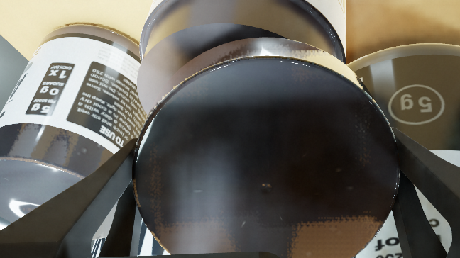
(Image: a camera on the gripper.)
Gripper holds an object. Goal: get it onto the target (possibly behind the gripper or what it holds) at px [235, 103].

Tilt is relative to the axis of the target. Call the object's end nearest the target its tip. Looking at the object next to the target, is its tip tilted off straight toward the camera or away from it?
Its tip is tilted off away from the camera.

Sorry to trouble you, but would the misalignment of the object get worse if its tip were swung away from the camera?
Yes

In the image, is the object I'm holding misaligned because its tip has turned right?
No

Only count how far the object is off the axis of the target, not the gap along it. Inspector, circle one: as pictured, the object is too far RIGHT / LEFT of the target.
Right

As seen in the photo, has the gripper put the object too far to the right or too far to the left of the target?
It has put it too far to the right.
